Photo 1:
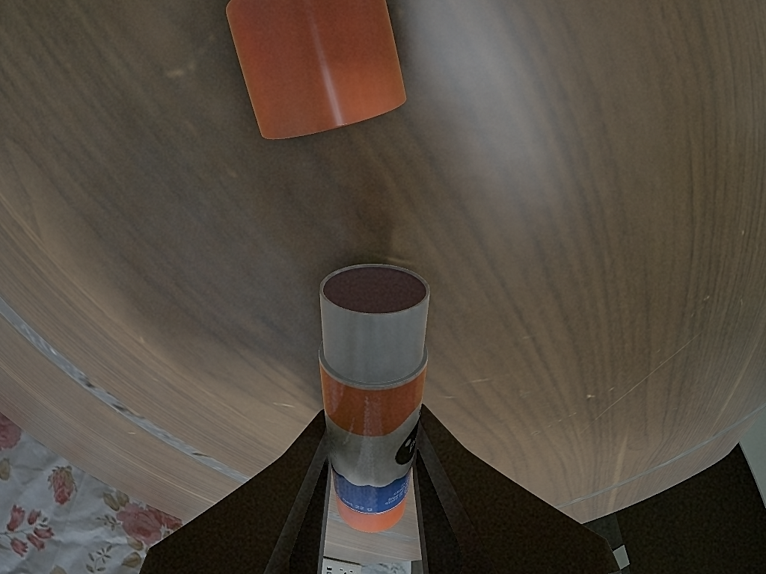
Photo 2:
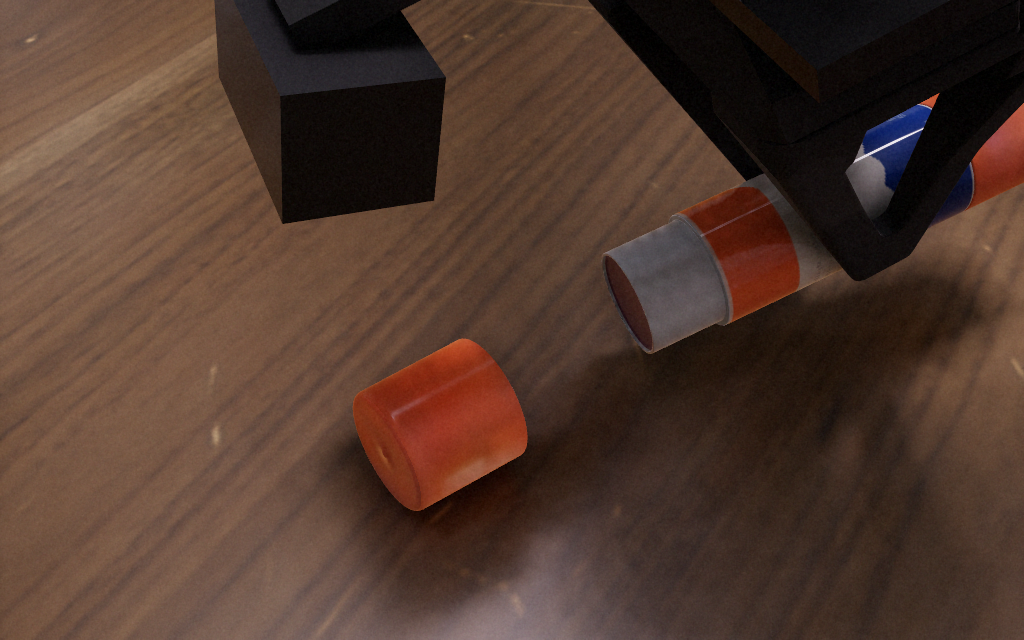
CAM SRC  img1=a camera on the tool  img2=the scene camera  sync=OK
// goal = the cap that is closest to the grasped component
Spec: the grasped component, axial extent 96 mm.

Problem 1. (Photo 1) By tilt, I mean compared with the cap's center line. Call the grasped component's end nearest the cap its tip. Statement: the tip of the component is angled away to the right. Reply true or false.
true
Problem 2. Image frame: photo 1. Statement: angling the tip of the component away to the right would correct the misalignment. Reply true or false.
false
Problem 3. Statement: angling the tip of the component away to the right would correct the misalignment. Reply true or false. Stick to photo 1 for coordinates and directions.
false
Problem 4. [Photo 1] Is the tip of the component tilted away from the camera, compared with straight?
Yes
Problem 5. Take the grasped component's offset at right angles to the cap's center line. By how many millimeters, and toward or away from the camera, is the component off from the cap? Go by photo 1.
5.8 mm toward the camera.
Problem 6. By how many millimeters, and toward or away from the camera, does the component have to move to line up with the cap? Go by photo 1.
5.8 mm away from the camera.
